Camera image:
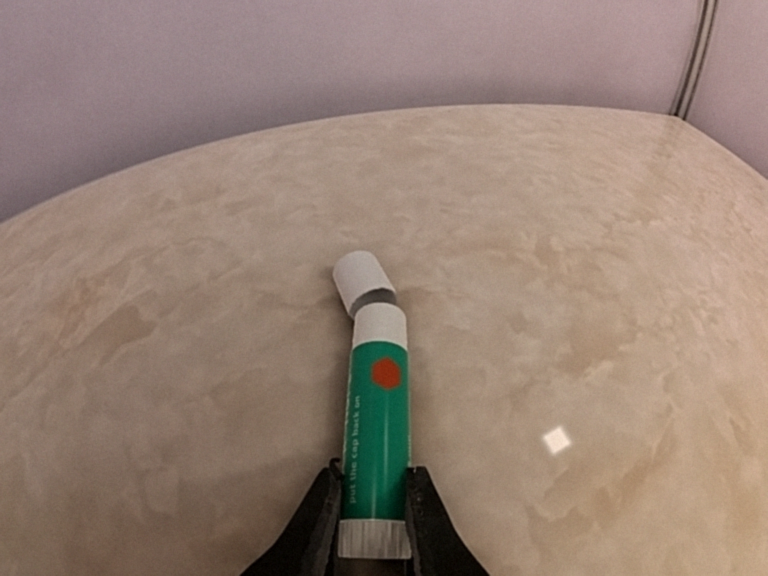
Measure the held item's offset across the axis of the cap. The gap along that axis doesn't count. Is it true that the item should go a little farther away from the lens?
Yes
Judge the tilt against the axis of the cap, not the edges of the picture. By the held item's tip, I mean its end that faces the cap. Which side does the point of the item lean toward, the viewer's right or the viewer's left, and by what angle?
The viewer's right, 22°
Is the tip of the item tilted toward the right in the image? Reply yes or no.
yes
